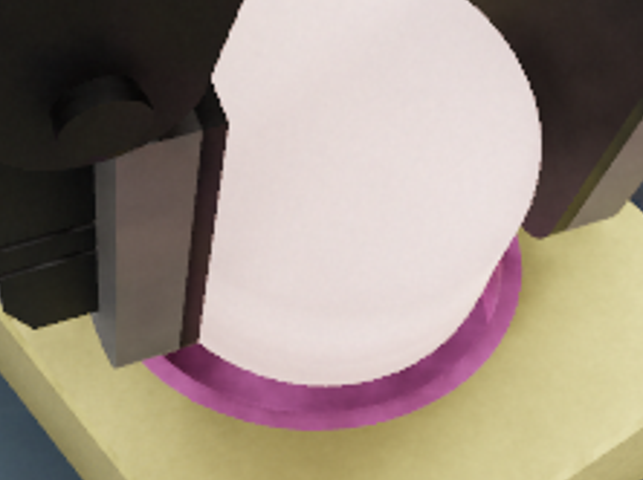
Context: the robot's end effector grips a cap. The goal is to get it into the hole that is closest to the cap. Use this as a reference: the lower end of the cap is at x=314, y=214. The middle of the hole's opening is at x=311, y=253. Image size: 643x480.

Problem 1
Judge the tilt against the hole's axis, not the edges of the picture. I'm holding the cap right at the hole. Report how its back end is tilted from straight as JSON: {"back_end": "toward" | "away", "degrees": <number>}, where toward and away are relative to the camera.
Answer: {"back_end": "toward", "degrees": 14}
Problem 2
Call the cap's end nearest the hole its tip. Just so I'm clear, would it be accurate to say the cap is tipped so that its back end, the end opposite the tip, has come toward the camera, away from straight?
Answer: Yes
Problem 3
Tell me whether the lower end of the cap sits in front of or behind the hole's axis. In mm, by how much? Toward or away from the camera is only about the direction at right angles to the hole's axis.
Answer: 0.4 mm behind
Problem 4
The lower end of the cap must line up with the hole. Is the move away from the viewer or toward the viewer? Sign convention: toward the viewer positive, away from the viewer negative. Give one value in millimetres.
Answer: 0.4
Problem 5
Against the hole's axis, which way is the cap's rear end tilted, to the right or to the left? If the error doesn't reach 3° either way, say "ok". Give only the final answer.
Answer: Right
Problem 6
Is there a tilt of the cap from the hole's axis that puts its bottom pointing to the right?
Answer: No
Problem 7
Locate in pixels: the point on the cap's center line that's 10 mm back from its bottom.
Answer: x=332, y=159
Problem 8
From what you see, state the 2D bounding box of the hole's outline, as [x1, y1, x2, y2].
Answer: [119, 116, 502, 411]
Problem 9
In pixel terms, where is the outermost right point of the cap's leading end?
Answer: x=492, y=232
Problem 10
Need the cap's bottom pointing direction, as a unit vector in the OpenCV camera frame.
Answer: [-0.17, 0.32, 0.93]
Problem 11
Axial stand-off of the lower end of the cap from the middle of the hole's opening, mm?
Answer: 4.8 mm
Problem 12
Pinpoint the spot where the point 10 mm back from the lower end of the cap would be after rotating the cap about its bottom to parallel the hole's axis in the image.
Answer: x=318, y=133
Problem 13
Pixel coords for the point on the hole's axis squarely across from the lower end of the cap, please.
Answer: x=313, y=217
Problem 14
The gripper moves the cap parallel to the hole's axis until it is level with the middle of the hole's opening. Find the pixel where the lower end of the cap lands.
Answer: x=313, y=250
